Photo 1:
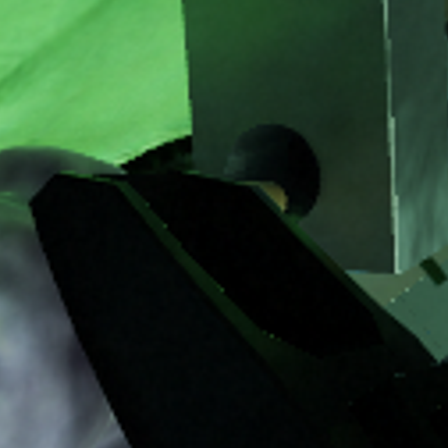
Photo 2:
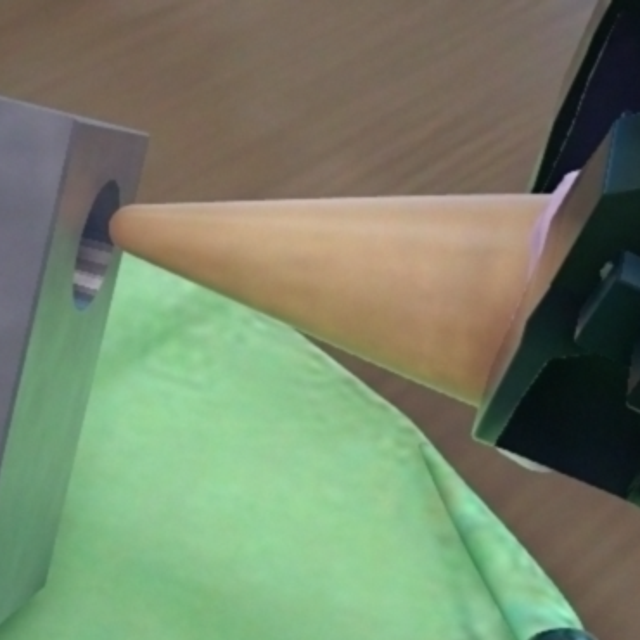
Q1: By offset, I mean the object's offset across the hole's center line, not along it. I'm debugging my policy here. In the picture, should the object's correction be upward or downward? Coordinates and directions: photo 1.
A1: Upward

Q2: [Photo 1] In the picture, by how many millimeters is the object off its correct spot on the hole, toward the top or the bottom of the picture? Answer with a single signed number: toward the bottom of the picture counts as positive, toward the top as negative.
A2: +3.5 mm

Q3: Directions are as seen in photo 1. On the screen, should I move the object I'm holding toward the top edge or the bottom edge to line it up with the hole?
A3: top

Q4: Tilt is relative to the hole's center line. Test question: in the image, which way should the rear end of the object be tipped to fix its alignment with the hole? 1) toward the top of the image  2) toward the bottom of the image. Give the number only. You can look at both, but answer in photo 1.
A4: 1

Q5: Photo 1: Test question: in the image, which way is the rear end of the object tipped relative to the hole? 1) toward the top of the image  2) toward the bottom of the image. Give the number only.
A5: 2
